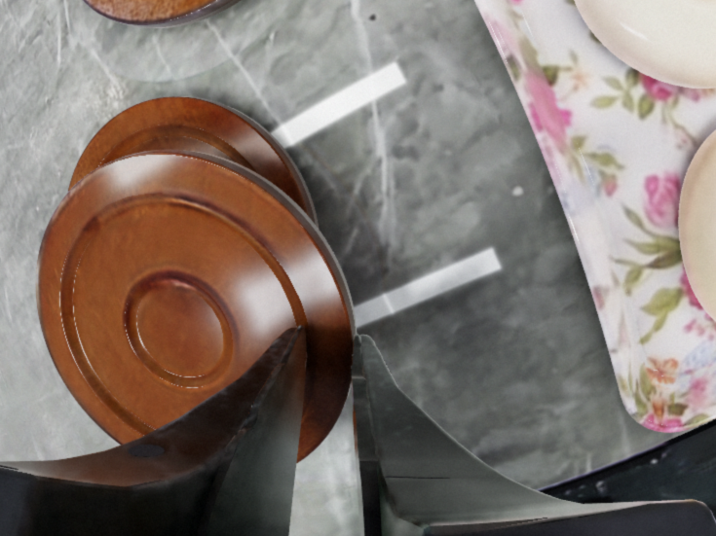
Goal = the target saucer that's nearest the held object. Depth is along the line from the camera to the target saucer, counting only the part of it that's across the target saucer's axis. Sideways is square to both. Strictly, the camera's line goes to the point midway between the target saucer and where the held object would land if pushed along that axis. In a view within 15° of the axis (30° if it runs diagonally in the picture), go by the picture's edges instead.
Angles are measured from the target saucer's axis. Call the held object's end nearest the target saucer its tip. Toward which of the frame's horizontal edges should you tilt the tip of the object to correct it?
Toward the bottom edge
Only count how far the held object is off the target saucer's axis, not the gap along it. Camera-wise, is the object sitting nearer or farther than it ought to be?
nearer
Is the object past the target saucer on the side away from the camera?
No
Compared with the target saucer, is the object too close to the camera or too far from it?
Too close
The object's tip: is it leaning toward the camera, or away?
away
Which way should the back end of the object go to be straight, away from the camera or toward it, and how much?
Away from the camera, 2 degrees.
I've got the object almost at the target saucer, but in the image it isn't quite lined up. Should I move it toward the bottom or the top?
top
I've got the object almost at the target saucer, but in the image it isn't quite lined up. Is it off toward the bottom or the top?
bottom
